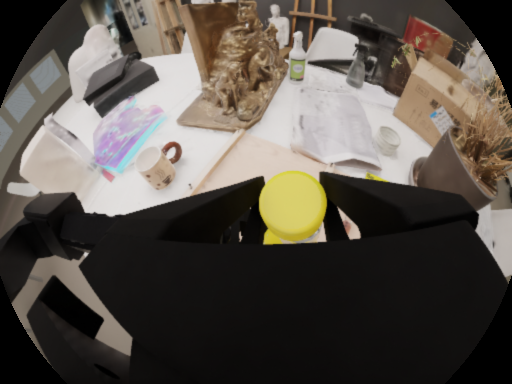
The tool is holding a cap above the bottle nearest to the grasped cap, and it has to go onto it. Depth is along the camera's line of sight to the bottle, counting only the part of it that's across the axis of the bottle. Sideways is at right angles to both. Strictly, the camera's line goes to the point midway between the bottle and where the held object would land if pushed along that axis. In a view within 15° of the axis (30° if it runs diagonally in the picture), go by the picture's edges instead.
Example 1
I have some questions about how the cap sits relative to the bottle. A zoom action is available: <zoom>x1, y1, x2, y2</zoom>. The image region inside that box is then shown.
<zoom>220, 150, 350, 280</zoom>
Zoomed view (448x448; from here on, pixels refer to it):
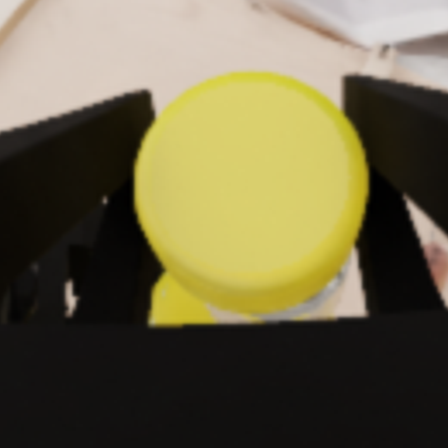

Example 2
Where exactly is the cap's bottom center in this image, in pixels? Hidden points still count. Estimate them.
[254, 210]

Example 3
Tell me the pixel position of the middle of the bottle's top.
[285, 241]

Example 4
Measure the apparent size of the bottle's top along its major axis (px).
131 px

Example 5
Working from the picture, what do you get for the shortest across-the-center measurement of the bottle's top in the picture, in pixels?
123 px

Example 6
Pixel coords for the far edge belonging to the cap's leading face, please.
[288, 118]

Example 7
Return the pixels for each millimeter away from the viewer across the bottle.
4.9

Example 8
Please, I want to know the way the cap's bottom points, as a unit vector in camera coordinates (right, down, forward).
[0.23, 0.35, 0.91]

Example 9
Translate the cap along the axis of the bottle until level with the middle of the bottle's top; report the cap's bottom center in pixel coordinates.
[237, 265]

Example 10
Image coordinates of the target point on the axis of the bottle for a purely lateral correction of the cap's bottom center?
[313, 182]

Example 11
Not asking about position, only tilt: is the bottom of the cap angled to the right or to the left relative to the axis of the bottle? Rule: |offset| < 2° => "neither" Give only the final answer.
Right

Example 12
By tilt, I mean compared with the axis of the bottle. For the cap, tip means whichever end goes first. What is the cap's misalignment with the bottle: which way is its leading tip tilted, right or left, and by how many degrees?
Right, 5 degrees

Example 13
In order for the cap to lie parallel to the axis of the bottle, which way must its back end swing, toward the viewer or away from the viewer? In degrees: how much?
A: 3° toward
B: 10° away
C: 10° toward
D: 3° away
B

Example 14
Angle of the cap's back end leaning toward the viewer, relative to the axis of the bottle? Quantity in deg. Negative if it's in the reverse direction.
+10

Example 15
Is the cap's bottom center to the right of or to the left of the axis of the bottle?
Left

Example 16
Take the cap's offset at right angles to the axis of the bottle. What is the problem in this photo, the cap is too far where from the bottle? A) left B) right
A

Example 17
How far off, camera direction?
8 mm too close to the camera.

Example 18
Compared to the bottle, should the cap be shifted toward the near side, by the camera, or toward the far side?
Toward the far side, 8 mm.

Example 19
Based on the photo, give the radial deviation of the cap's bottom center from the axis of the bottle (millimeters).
10 mm
